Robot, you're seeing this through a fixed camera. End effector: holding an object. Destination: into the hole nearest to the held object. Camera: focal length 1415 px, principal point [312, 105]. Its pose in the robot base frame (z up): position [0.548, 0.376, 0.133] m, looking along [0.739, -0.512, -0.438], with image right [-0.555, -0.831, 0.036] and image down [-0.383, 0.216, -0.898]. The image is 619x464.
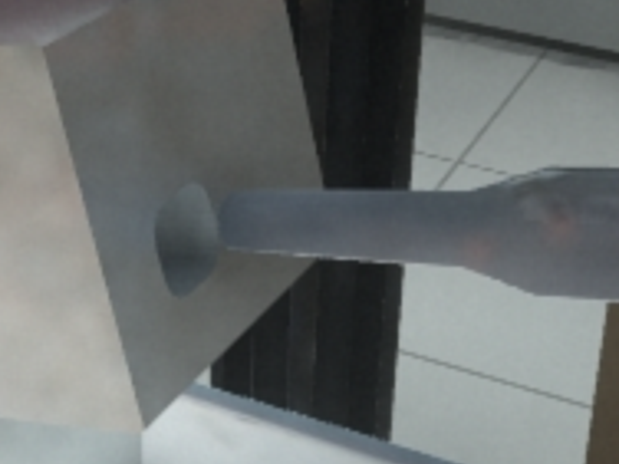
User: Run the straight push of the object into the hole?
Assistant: No. Shift the object 2.2 mm down in the image and 5.4 mm towards the camera. Then slide it straight in.
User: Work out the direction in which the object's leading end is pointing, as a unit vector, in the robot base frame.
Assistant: [0.84, 0.49, -0.24]
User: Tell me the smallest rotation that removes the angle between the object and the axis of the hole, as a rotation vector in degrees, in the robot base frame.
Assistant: [-1, 1, -1]
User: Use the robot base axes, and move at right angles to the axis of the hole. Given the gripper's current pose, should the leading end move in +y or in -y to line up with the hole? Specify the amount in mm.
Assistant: +y, 5.1 mm
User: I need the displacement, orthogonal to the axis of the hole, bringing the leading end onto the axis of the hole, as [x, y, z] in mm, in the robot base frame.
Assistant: [-2.7, 5.1, 0.5]
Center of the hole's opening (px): [187, 239]
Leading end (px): [227, 219]
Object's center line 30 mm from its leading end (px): [507, 231]
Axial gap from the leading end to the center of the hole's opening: 1.1 mm
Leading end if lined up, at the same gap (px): [197, 240]
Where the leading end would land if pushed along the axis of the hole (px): [218, 219]
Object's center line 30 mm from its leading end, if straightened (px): [505, 226]
